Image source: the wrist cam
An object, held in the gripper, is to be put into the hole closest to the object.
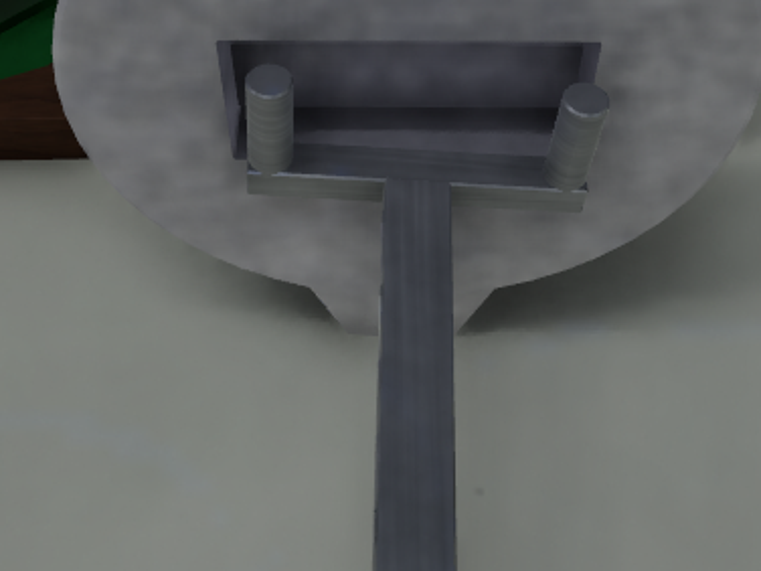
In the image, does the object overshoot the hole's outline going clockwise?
Yes.
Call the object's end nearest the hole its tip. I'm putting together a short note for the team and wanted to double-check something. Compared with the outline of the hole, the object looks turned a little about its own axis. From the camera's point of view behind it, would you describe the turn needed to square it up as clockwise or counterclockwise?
Counterclockwise
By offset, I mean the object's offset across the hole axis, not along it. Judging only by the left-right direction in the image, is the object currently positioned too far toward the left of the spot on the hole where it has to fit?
No
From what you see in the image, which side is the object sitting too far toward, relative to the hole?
The right
